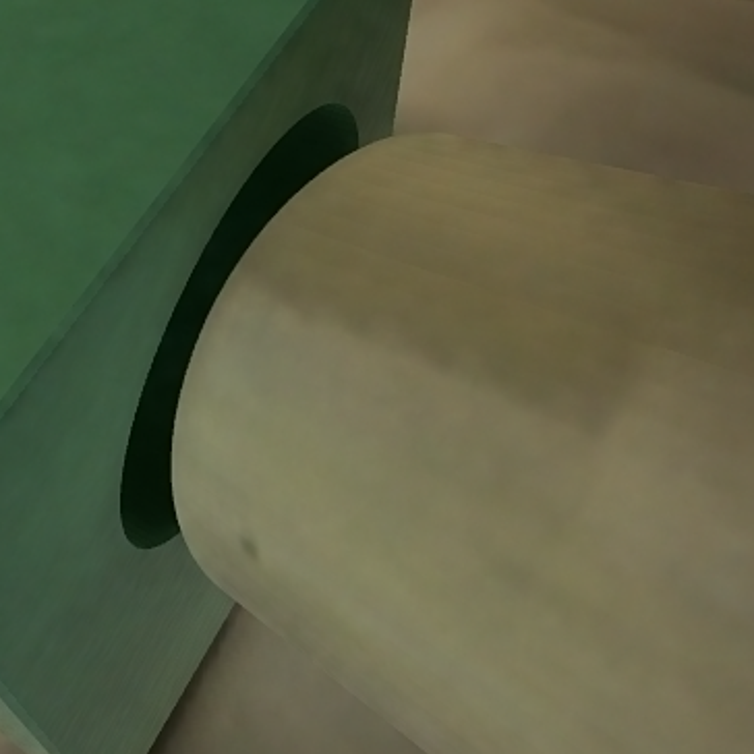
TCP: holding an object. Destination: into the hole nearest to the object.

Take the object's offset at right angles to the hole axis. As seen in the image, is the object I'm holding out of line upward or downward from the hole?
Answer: upward
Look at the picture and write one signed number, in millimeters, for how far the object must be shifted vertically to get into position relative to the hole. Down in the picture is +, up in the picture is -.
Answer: +0.6 mm
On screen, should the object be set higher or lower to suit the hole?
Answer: lower
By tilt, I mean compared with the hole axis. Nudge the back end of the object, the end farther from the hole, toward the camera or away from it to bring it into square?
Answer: Away from it
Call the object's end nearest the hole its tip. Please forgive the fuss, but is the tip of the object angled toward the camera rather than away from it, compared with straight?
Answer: No
